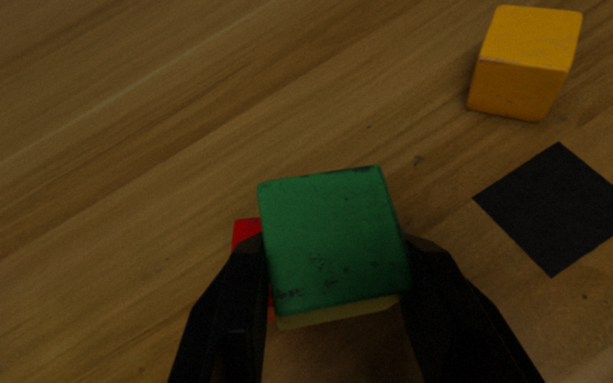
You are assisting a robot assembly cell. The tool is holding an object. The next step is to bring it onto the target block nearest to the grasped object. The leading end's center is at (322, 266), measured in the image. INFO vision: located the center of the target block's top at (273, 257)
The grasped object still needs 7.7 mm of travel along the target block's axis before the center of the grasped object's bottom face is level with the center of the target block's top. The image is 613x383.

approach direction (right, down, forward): [0.21, 0.45, 0.87]
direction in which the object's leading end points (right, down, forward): [-0.04, 0.44, 0.90]
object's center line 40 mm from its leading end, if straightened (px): (298, 229)
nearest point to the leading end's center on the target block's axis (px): (267, 252)
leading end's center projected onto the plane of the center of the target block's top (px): (325, 272)
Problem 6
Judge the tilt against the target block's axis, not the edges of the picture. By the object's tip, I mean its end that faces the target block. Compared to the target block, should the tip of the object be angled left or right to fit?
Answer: Right.
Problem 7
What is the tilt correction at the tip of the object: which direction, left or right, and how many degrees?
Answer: Right, 15°
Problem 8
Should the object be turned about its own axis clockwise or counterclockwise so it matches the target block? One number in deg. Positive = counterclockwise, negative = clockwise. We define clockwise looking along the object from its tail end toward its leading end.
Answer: -10
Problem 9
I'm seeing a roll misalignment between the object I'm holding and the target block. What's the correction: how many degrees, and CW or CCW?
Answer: 10° CW
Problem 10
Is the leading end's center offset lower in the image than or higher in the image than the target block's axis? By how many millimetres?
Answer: lower, 7.5 mm
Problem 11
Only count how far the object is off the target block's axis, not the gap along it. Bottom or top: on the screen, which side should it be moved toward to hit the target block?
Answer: top
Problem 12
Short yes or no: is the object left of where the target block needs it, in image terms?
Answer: No
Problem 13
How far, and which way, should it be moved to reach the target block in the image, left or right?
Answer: 22.4 mm left
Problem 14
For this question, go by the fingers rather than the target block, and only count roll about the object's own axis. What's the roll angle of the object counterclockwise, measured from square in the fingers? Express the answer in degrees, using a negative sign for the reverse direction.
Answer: 10
